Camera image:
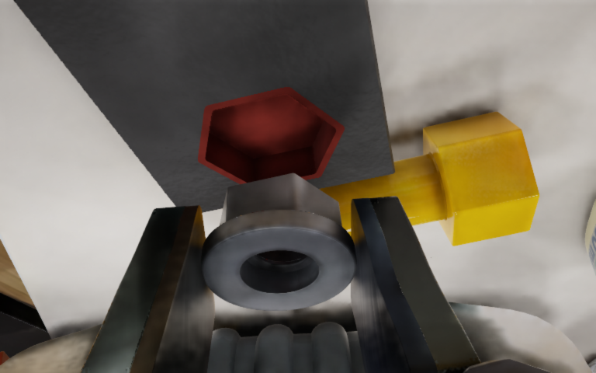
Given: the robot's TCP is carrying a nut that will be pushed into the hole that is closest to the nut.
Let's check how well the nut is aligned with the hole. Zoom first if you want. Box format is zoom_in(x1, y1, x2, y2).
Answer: zoom_in(120, 50, 400, 330)
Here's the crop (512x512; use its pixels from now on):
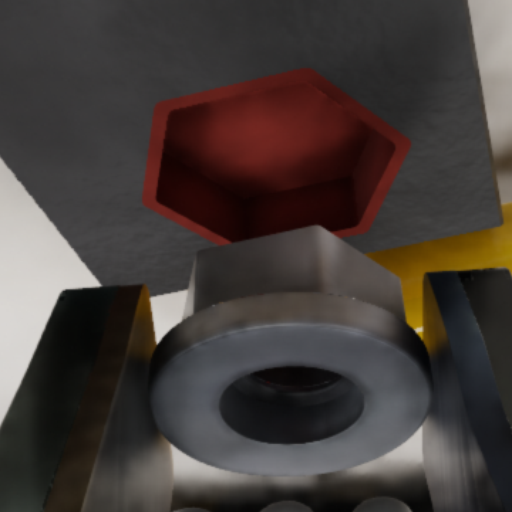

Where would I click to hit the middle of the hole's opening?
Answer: (271, 173)

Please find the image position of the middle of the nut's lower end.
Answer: (287, 298)

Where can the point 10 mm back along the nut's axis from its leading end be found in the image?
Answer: (290, 390)

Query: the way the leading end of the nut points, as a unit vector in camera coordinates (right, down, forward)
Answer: [-0.06, -0.75, 0.66]

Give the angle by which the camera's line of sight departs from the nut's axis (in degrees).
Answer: 51.1°

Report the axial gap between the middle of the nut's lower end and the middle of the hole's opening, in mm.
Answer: 13.0 mm

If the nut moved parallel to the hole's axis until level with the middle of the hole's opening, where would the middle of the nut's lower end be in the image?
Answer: (280, 191)

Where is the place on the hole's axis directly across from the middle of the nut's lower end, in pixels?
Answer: (276, 282)

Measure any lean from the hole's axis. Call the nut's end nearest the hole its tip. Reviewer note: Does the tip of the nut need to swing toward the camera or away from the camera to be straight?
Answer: The tip needs to swing 5.1° toward the camera.

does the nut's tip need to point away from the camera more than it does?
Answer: no

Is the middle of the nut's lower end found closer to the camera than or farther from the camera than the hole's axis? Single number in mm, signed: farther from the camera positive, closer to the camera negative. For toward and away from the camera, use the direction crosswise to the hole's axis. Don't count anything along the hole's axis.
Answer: 2.8

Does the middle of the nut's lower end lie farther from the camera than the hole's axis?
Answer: Yes
